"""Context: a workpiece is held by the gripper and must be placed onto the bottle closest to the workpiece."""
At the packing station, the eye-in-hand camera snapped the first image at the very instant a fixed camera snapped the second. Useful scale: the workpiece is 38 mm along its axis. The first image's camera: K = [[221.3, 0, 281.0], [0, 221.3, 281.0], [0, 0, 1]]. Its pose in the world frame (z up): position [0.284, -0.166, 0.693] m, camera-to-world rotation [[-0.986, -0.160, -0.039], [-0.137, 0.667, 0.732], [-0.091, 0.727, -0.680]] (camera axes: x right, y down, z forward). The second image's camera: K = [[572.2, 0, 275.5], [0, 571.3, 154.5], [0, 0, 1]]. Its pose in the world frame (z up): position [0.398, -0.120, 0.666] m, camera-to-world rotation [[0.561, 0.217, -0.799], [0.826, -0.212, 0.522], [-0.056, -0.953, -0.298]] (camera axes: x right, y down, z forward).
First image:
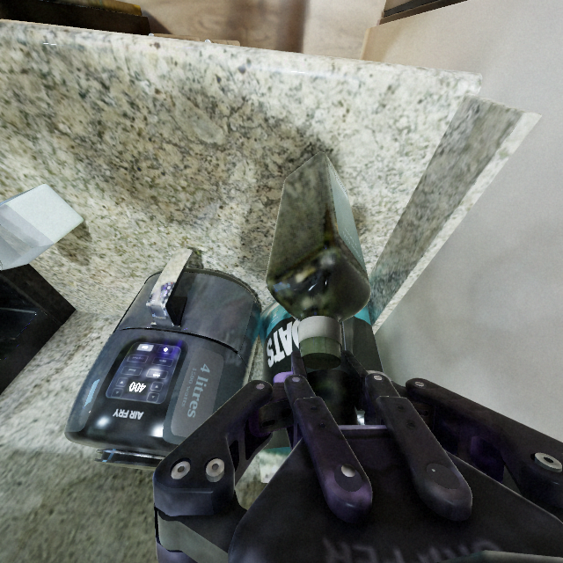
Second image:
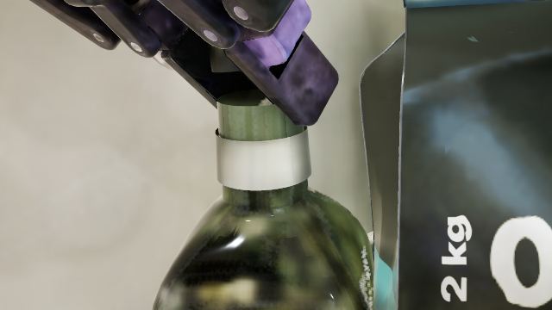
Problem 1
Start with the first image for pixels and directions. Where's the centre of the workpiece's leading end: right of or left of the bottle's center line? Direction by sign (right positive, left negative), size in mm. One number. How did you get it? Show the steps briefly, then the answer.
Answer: Leading end at [324, 378], bottle at [320, 361]
Gap along the axis ≈ 9.6 mm
Pushed straight on, it lands at [324, 364]
Its miss has a component of 3.9 px right
Scale that way ≈ 1.51 px/mm
Offset = 3.9 / 1.51 = 2.6 mm
Answer: +2.6
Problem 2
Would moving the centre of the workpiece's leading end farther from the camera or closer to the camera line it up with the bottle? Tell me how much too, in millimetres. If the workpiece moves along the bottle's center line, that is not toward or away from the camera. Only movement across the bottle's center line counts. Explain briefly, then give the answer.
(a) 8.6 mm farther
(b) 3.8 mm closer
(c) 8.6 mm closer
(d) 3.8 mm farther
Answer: The first image: leading end at [324, 378], bottle at [320, 361]
The second image: leading end at [258, 64], bottle at [259, 96]
Let g be the gap along the axis, d the offset away from the first image's camera, and s the offset to the right in the first image
s ≈ 2.6 mm
In the first image it looks 10.3 mm out along the axis: 0.92 g + 0.4 d = 10.3
In the second image it looks 0.6 mm across the axis (right is positive): 0.67 d - 0.75 s = 0.6
Solving: g = 9.5 mm, d = 3.8 mm
Answer: b
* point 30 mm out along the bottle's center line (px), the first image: [321, 412]
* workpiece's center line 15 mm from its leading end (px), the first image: [328, 404]
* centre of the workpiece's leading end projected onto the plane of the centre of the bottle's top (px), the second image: [260, 94]
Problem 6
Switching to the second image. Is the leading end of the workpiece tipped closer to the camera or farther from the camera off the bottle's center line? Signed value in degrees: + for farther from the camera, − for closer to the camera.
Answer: -4
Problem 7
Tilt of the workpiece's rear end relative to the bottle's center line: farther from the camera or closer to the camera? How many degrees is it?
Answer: farther, 4 deg
